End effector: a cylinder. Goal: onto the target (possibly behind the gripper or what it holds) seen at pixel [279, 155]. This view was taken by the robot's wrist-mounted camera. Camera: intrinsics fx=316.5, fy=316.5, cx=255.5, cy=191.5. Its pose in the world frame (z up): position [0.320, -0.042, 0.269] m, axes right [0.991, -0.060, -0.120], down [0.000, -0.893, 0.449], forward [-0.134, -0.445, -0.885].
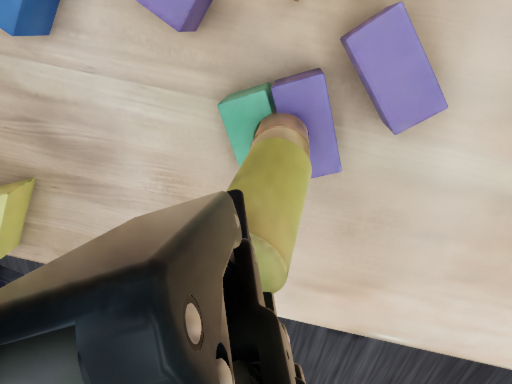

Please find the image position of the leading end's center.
(278, 167)
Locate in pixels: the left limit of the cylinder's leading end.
(246, 160)
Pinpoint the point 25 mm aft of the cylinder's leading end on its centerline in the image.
(268, 192)
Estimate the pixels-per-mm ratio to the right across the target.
1.5
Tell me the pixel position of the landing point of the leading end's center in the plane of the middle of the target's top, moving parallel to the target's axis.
(280, 152)
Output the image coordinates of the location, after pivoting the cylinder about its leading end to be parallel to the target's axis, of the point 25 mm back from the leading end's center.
(275, 185)
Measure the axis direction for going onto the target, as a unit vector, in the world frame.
[0.00, 0.00, -1.00]
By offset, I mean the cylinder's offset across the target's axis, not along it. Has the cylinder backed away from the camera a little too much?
No
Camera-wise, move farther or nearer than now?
Farther
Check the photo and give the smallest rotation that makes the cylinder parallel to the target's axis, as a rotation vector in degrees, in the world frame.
[-9, 9, 0]
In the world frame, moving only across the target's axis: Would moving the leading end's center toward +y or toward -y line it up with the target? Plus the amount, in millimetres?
-y, 1.9 mm
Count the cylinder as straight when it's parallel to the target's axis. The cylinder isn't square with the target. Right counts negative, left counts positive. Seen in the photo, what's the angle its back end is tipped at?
8°
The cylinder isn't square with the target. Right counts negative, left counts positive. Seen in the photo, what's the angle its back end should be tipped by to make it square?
-8°
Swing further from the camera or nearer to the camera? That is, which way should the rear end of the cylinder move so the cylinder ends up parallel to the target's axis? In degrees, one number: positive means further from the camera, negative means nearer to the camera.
-11
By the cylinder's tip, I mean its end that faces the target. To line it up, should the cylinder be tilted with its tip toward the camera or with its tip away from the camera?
Tilt it 11° with its tip away from the camera.
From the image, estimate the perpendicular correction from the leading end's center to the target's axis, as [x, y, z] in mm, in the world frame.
[-1.2, -1.9, 0.0]
